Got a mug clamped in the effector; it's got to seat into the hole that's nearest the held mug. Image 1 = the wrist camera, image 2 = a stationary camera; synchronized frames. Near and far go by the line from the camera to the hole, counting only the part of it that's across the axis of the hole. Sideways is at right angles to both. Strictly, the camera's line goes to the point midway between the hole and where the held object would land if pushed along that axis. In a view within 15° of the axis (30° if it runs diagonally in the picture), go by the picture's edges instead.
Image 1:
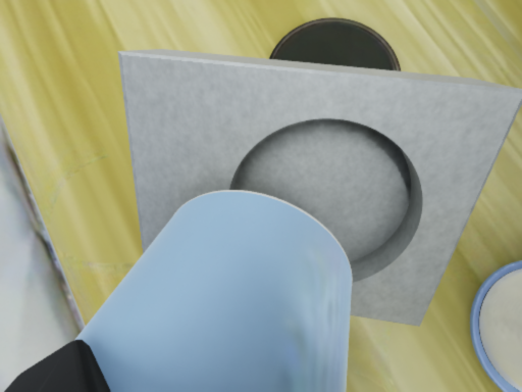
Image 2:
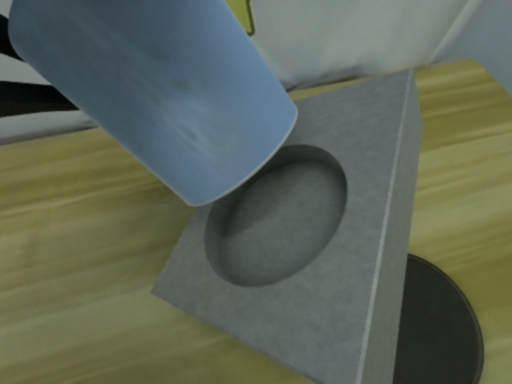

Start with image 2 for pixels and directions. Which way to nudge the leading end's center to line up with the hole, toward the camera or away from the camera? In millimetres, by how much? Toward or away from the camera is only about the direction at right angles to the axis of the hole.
Toward, 32.3 mm
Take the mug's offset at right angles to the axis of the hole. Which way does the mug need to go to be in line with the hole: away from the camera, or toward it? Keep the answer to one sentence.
It needs to go toward the camera.
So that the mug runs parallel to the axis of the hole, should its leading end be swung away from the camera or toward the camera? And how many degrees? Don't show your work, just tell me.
Away, 12°
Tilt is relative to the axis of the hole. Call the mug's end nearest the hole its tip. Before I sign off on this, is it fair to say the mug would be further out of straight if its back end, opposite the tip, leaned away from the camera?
Yes
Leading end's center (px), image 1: (254, 267)
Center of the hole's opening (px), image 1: (320, 213)
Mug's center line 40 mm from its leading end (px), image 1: (219, 358)
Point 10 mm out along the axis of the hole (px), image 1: (321, 226)
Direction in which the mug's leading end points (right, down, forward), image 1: [0.27, -0.56, 0.78]
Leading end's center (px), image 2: (237, 152)
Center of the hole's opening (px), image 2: (265, 205)
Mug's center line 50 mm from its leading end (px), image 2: (171, 77)
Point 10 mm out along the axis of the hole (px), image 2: (255, 194)
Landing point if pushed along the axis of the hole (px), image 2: (252, 168)
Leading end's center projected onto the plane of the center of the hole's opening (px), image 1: (259, 246)
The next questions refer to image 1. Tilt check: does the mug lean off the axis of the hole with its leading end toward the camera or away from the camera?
Toward
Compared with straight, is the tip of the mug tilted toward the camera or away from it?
The tip is tilted 9° toward the camera.
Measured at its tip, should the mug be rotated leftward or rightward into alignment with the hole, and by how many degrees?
Leftward, 8°
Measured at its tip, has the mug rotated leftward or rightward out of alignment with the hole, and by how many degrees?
Rightward, 8°
